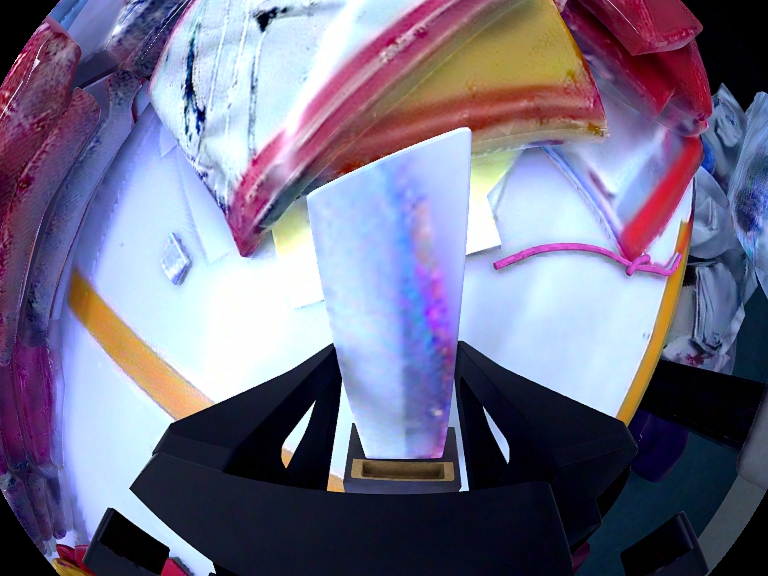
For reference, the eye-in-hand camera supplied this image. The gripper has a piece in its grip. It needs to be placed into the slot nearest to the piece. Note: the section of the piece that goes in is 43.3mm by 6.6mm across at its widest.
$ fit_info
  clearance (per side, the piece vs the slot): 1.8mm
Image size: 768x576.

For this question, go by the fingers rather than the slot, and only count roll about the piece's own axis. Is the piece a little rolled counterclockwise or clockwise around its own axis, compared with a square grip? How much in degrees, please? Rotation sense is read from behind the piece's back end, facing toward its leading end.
0°

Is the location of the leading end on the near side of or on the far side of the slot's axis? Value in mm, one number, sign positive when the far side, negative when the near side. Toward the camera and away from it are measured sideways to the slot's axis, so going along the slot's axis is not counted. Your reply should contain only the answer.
7

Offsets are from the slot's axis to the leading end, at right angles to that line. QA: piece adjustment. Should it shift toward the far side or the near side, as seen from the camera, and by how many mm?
Near side, 7 mm

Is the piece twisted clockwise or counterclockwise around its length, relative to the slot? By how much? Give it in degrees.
0°

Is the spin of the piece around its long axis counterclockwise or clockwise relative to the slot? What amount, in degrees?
0°

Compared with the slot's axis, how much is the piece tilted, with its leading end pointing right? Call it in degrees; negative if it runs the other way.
4

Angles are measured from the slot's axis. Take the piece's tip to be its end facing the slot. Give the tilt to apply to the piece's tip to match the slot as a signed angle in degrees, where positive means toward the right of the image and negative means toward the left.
-4°

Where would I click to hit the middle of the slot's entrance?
[403, 471]

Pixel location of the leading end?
[403, 454]

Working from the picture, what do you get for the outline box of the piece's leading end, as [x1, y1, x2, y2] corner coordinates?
[365, 448, 442, 458]

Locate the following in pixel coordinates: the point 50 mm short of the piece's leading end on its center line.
[404, 399]

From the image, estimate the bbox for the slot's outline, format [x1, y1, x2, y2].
[360, 461, 444, 479]

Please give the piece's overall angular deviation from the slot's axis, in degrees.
4°
